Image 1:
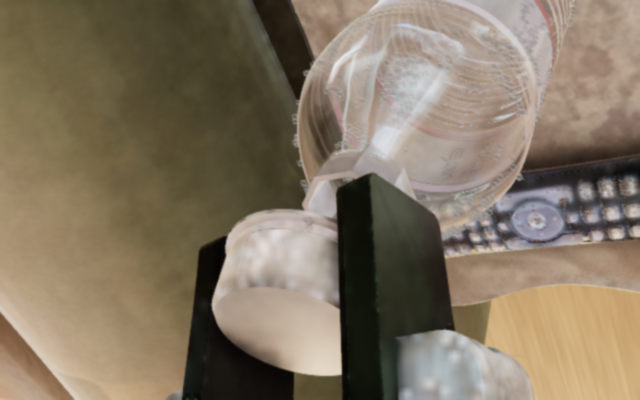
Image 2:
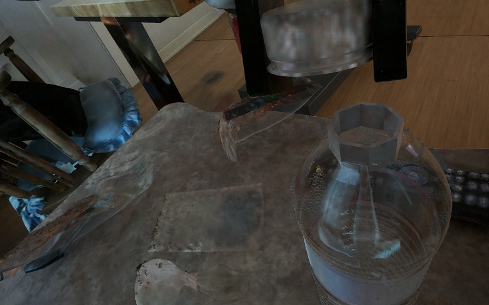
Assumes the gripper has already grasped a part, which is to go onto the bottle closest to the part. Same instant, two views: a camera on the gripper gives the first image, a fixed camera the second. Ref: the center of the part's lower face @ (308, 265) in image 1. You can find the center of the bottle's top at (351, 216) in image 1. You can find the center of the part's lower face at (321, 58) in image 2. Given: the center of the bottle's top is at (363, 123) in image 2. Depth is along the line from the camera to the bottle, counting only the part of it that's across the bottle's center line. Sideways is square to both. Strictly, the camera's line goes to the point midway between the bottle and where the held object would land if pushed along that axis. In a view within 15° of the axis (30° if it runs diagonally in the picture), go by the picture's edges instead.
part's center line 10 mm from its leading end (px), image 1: (293, 313)
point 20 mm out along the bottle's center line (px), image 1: (316, 272)
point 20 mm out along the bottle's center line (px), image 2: (363, 73)
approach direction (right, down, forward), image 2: [0.28, 0.69, 0.67]
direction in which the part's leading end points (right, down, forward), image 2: [0.22, 0.84, 0.49]
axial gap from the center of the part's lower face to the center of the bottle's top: 31 mm
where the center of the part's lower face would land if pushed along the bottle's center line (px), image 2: (330, 138)
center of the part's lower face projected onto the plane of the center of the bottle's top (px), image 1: (367, 173)
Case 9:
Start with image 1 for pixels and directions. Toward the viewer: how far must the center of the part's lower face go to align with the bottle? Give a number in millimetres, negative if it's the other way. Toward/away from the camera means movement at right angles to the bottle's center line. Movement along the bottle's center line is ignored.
-13
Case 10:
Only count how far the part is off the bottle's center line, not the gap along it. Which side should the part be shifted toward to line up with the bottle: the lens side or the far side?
the far side
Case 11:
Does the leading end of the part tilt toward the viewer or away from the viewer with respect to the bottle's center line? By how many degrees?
5.7° toward
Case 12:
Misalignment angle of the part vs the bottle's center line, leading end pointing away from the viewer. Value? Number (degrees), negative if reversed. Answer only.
-5.7
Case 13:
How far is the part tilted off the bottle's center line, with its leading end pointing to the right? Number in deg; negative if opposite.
-12.7
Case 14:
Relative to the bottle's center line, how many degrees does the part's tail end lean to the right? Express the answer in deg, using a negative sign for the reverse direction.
12.7
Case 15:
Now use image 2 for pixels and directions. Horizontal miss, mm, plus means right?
-11 mm
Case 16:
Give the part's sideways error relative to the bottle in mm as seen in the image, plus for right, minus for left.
-11 mm
